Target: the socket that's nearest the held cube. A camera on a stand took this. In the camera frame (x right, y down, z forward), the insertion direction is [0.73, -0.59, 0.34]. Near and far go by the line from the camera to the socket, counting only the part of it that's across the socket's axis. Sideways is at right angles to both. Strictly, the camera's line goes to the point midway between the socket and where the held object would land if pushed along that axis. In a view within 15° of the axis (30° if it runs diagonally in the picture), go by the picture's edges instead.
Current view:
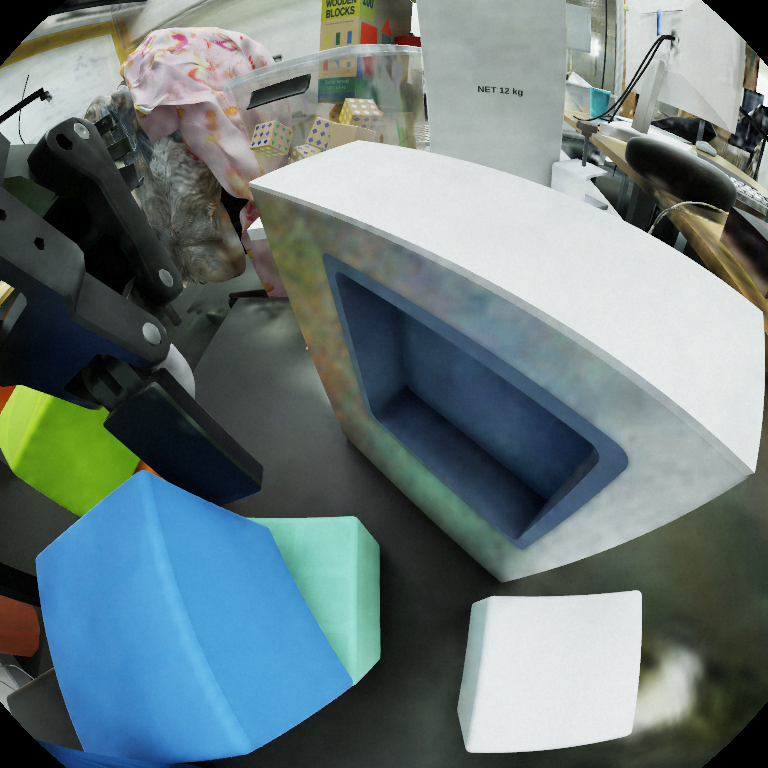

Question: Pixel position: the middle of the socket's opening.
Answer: [441, 428]
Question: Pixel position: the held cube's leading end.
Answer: [259, 603]
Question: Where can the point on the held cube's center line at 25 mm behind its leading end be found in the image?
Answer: [190, 635]
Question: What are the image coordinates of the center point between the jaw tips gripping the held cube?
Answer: [244, 633]
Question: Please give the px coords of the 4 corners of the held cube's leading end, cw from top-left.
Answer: [143, 464], [268, 521], [357, 682], [254, 761]
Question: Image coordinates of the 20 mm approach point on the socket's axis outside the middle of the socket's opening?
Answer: [378, 485]
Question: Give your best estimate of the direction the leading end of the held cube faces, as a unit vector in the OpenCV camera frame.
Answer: [0.83, -0.55, 0.13]
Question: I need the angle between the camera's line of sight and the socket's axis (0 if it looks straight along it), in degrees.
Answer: 68
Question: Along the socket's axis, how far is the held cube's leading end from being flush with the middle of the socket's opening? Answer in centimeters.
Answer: 5.96 cm
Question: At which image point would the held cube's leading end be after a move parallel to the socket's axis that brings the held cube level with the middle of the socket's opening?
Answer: [444, 445]
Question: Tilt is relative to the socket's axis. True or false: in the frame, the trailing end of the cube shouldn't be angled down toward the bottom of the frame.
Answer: False
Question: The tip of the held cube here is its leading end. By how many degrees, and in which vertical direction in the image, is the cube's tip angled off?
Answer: 8° down
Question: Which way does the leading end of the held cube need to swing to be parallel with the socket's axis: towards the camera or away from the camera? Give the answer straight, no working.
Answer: Away
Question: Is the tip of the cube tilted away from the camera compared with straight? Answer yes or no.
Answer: no
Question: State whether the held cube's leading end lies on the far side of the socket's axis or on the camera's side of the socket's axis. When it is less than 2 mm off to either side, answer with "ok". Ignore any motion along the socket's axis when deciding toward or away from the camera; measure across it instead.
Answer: Far side
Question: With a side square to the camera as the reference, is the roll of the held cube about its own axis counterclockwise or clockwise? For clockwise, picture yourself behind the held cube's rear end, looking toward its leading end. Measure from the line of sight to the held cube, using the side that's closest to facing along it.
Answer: Counterclockwise
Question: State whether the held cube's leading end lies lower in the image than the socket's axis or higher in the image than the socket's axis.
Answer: Lower
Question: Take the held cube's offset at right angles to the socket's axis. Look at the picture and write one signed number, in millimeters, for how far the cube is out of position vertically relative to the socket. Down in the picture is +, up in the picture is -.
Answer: +3.5 mm
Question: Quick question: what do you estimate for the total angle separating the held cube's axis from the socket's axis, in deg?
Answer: 13
